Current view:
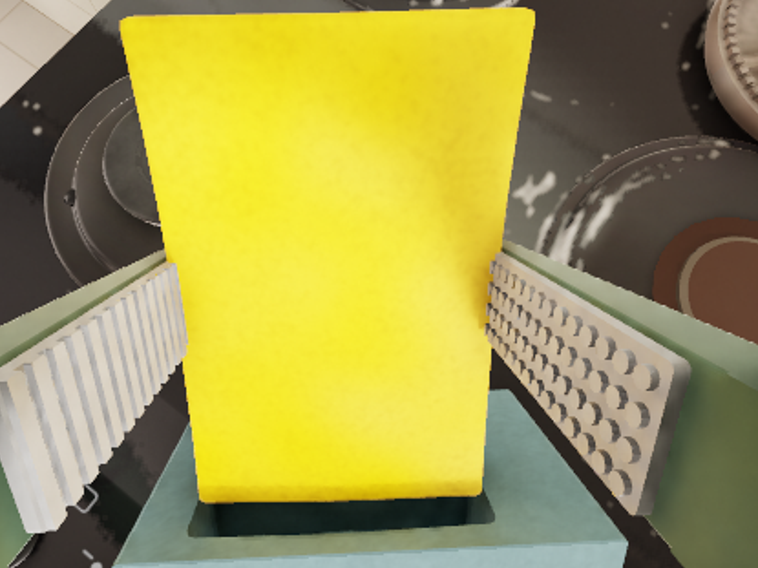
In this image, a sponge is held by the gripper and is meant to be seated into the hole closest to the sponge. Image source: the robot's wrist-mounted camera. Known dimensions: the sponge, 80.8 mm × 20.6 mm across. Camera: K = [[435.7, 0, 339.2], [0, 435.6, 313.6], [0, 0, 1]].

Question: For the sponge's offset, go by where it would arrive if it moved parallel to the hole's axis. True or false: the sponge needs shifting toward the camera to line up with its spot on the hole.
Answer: True
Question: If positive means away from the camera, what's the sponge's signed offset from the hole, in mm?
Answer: +5.4 mm
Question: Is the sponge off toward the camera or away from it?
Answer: away
